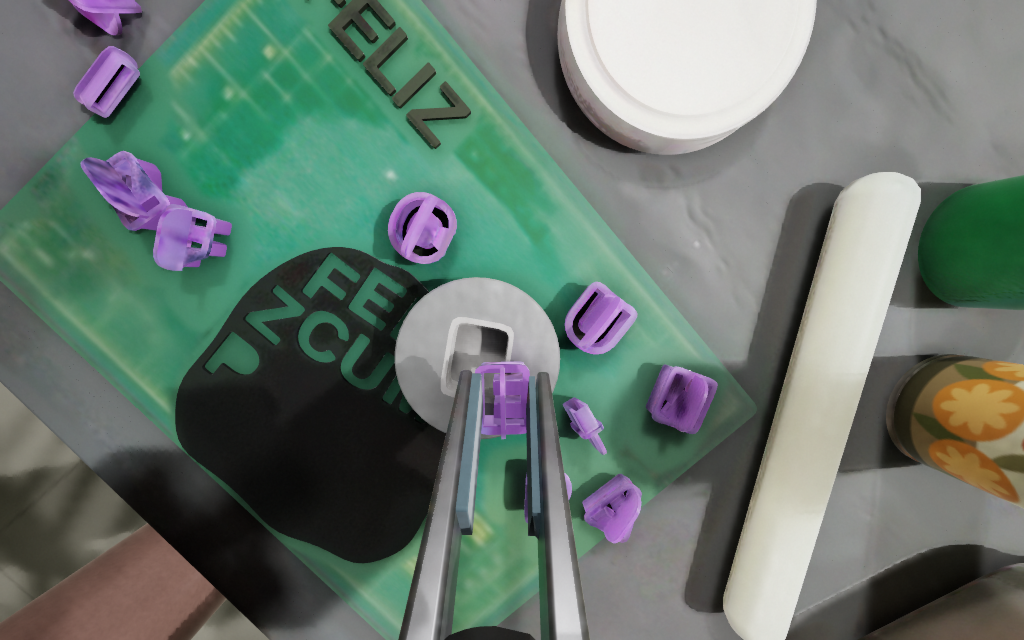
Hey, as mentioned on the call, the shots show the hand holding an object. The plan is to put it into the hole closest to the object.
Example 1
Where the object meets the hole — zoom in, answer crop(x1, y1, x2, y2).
crop(380, 290, 610, 520)
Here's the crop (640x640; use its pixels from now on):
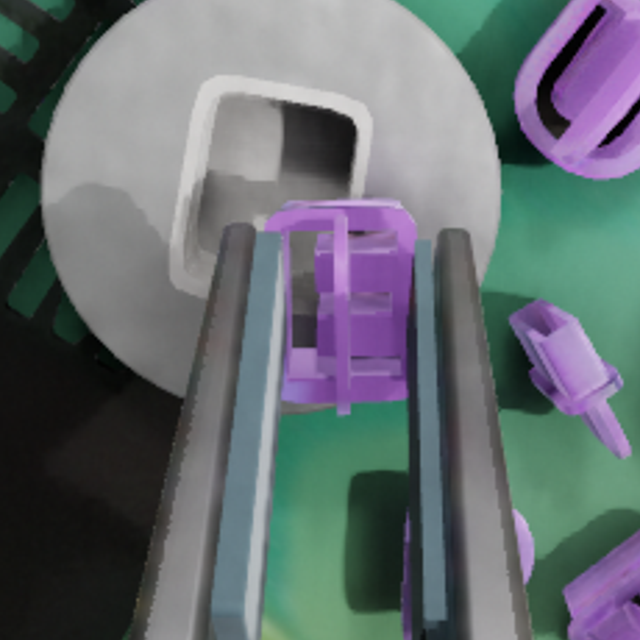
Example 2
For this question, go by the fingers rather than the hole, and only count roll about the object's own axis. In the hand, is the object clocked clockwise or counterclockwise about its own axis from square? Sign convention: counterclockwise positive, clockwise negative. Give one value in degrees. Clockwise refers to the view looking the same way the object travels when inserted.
3
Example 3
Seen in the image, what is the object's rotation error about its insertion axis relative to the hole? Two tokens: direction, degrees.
anticlockwise 11
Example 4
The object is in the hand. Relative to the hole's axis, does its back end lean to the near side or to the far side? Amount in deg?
1° to the far side
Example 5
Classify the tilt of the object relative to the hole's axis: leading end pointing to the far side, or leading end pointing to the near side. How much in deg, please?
1° to the near side
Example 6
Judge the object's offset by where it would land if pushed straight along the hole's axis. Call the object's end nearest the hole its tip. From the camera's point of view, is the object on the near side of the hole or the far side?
The far side.
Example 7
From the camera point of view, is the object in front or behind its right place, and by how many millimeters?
Behind, 9.7 mm
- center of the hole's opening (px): (271, 197)
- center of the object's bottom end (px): (344, 278)
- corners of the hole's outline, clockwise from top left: (209, 86), (367, 115), (331, 304), (177, 278)
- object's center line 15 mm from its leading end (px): (342, 316)
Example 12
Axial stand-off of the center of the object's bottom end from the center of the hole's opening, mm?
Unclear when looking along the axis: about 0 to 12 mm. A side view would settle it.
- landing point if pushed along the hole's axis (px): (344, 270)
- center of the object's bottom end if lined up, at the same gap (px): (269, 203)
